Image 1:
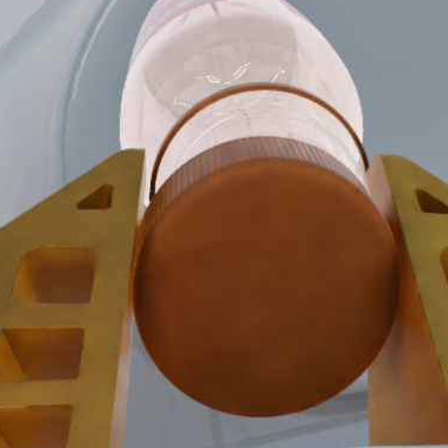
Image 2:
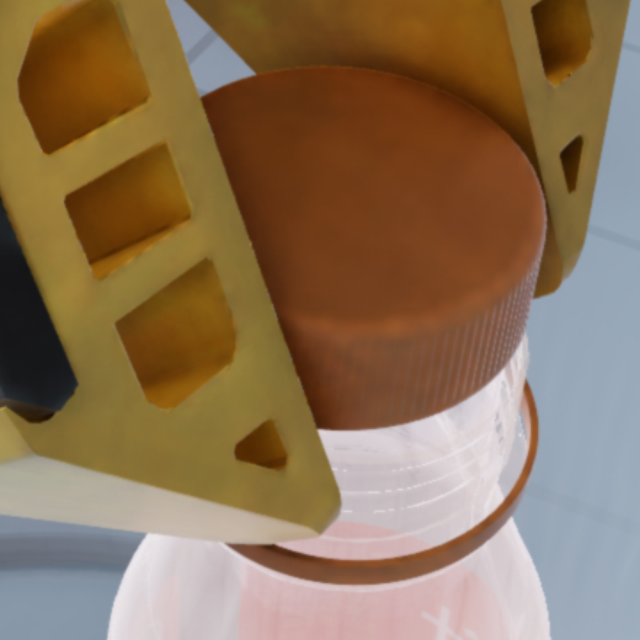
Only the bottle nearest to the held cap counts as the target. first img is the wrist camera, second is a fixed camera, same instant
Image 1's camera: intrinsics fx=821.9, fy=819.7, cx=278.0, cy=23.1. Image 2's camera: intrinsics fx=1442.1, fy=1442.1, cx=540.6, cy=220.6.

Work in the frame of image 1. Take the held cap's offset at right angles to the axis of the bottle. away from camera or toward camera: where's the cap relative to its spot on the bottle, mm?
away from camera, 4.3 mm

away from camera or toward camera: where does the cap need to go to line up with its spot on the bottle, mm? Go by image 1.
toward camera, 4.3 mm

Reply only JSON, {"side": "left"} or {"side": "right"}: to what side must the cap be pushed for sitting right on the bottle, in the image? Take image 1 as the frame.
{"side": "right"}
